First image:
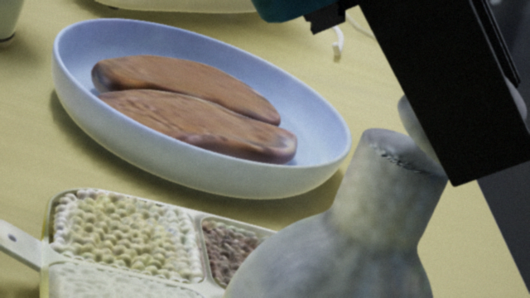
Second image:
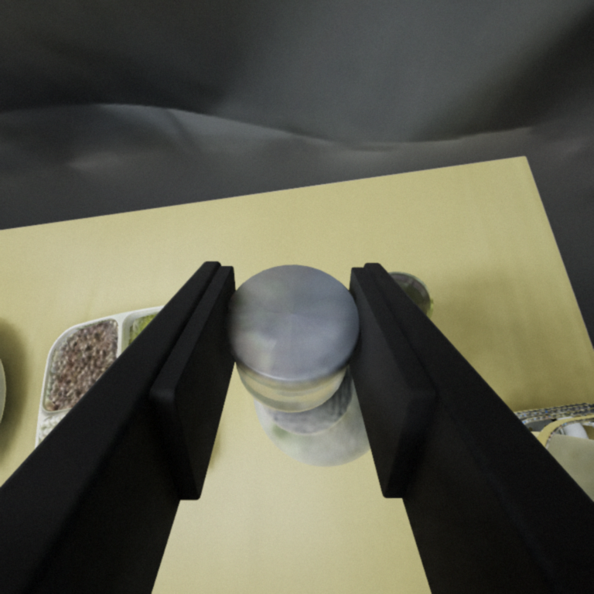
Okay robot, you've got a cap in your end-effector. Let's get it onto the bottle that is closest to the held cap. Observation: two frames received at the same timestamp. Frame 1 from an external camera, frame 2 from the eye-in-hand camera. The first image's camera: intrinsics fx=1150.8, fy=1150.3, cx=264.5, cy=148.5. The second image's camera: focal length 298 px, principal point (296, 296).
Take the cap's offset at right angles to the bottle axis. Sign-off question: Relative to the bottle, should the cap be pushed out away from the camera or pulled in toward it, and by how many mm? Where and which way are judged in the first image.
In toward the camera, 4.2 mm
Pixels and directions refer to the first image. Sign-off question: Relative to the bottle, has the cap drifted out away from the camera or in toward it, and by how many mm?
Out away from the camera, 4.2 mm
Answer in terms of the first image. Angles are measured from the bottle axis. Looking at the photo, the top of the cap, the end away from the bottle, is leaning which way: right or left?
right
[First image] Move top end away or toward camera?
away
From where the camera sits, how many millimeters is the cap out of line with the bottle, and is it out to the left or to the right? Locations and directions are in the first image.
5.3 mm, to the right
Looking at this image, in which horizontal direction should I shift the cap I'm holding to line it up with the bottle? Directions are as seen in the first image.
To the left.
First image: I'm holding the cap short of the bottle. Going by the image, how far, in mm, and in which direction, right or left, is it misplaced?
5.3 mm, right
